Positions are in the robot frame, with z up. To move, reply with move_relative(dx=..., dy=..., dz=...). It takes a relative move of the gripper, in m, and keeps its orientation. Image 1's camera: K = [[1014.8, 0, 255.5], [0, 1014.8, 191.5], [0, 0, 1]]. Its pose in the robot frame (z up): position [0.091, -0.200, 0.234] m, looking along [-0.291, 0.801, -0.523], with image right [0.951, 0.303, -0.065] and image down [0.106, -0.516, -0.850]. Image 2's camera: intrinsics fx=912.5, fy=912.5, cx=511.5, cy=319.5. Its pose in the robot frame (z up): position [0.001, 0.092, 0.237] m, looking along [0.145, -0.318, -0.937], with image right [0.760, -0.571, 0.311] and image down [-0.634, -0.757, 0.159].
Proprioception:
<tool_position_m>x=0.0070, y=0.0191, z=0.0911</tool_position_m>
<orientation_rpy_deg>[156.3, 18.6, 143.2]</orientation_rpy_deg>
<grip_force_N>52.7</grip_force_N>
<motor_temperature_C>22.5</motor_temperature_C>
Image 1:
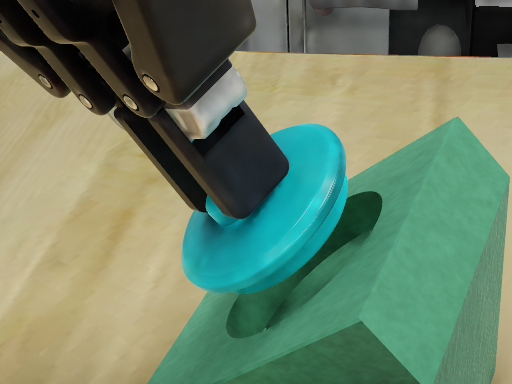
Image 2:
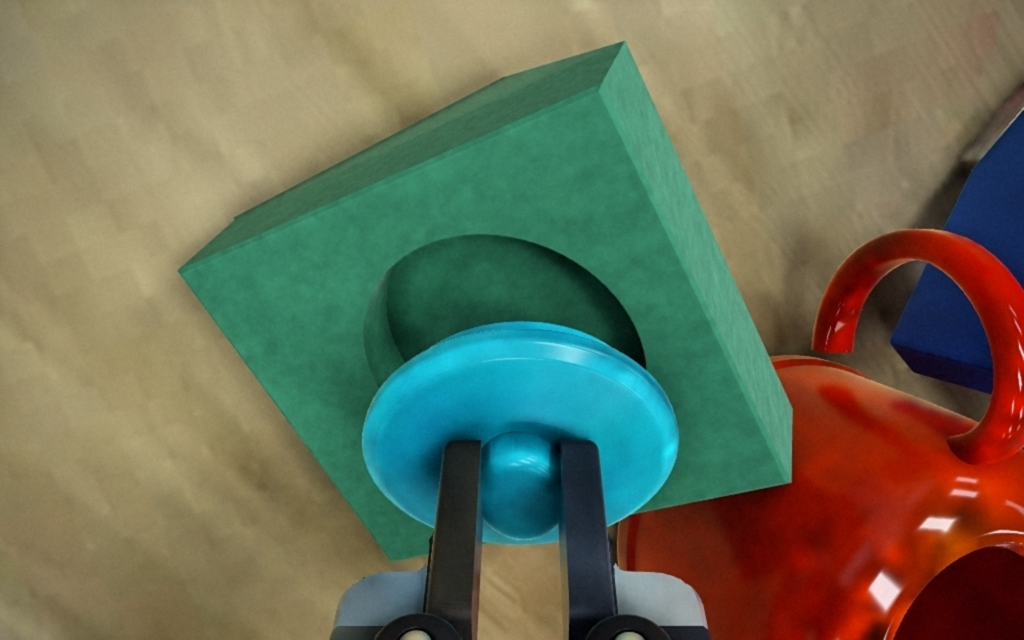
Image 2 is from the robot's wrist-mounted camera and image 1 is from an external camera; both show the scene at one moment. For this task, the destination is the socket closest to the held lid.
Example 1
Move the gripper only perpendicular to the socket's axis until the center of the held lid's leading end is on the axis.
move_relative(dx=-0.0050, dy=0.0043, dz=-0.0043)
